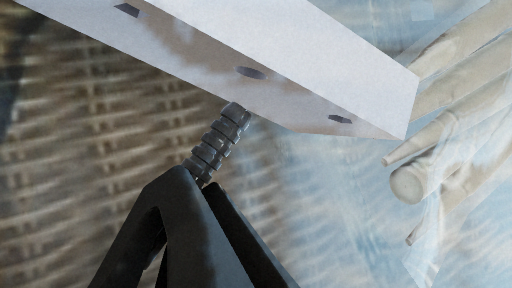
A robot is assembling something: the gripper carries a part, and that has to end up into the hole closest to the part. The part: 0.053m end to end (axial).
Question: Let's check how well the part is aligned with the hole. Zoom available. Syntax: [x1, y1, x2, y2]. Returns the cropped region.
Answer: [100, 0, 310, 210]
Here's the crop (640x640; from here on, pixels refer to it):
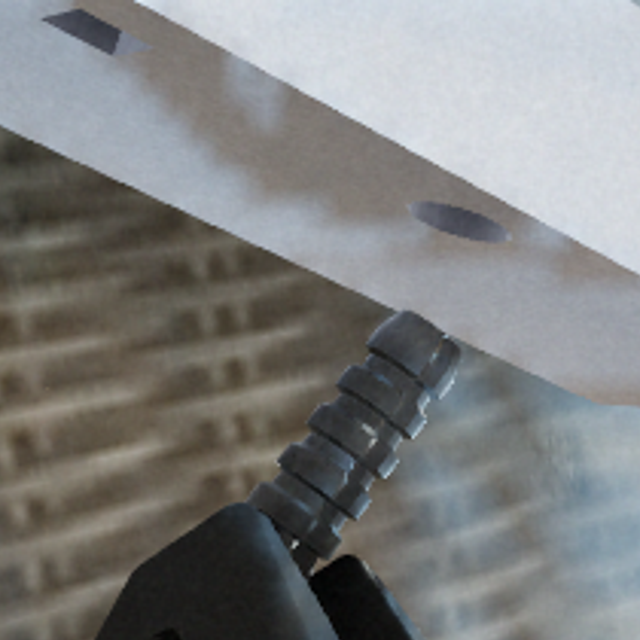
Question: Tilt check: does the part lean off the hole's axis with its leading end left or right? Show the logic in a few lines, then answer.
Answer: Leading end at x=434, y=329
20 mm back along its center line: x=309, y=499
If it were straight, that would be at x=374, y=531
The difference has a component of 70.8 px left
At about 10.72 px/mm, that's 70.8 / 10.72 = 6.6 mm
Its back end leans asin(6.6 / 20) = 19° that way, so its leading end points right
Answer: right
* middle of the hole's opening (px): x=459, y=222
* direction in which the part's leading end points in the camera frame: [0.58, -0.80, 0.14]
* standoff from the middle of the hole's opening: 9.9 mm
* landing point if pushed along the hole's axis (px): x=463, y=231
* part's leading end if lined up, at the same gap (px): x=429, y=321
